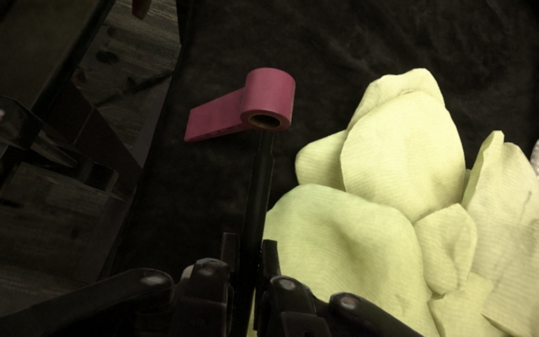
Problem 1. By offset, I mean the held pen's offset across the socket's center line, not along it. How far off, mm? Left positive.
-2.2 mm
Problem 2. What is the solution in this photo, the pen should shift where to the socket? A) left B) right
A
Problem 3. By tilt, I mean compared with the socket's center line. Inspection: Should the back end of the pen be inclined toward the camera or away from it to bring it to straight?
The back end should be inclined 8° toward the camera.
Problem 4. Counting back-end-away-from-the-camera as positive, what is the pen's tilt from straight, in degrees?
8 degrees
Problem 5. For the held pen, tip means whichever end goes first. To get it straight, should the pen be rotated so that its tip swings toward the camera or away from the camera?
Away from the camera
